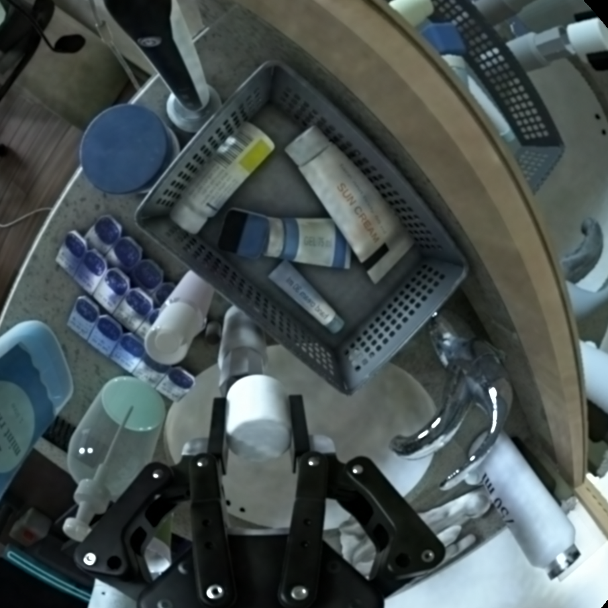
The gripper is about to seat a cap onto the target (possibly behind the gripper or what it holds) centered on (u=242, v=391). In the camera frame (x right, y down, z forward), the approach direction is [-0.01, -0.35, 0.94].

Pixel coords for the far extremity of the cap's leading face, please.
[257, 420]

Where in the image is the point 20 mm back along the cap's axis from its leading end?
[258, 422]

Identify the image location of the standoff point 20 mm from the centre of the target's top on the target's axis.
[242, 412]

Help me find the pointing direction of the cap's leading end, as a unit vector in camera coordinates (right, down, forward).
[0.00, -0.40, 0.92]

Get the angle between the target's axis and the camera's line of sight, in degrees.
35

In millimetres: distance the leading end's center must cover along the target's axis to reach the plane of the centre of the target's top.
11.6 mm

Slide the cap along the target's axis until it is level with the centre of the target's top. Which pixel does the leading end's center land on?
[257, 386]

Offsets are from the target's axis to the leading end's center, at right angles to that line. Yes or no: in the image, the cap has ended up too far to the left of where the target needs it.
No

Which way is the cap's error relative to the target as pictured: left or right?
Right

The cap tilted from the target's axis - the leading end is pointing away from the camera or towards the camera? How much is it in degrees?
3° towards

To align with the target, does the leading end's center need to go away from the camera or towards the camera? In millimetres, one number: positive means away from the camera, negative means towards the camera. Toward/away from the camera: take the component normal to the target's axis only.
3.3
